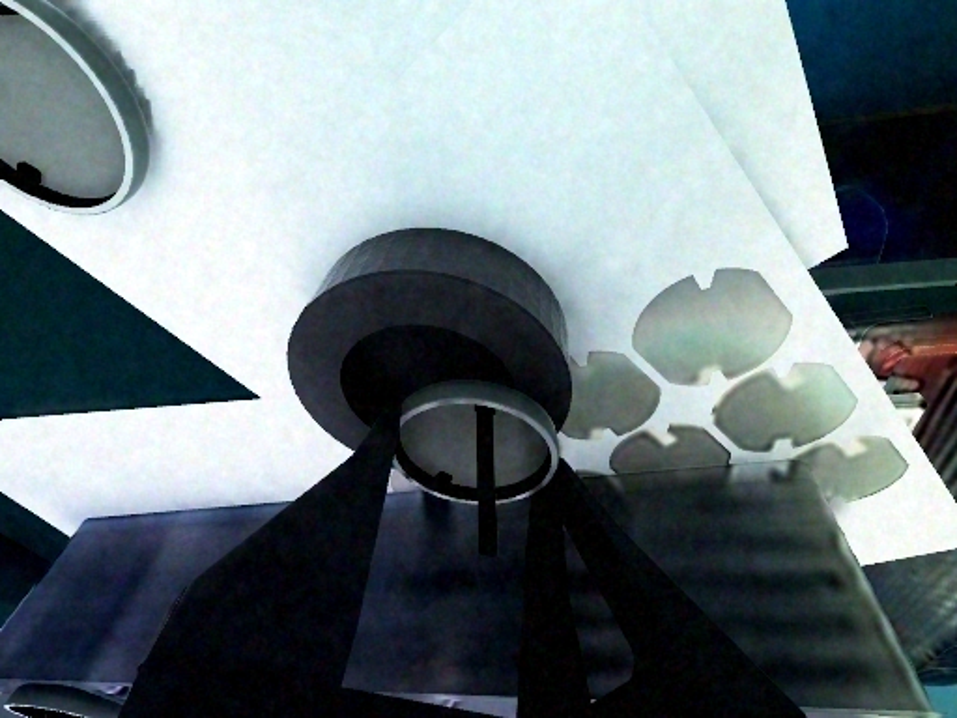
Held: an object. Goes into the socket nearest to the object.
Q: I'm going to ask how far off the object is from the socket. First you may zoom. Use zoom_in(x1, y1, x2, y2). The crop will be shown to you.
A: zoom_in(260, 240, 720, 700)
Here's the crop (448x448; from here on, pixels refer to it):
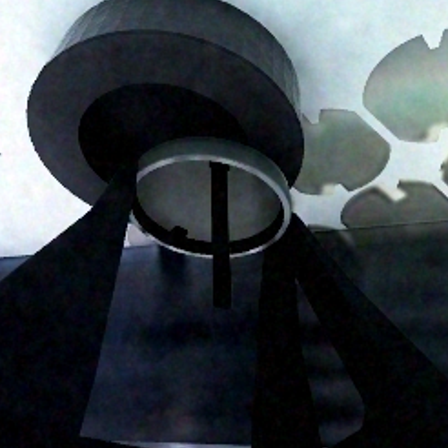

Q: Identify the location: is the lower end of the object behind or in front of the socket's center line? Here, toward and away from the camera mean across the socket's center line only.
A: behind

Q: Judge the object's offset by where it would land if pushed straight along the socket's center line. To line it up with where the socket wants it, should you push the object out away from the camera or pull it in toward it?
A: Pull in
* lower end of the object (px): (209, 188)
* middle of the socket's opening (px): (163, 152)
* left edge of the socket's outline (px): (78, 136)
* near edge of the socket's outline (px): (172, 84)
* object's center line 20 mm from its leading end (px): (202, 246)
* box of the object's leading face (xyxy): [134, 133, 286, 232]
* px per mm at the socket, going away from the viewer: 2.4
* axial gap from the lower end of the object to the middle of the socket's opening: 2.7 mm
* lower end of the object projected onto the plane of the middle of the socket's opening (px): (210, 181)
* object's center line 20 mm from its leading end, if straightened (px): (202, 246)
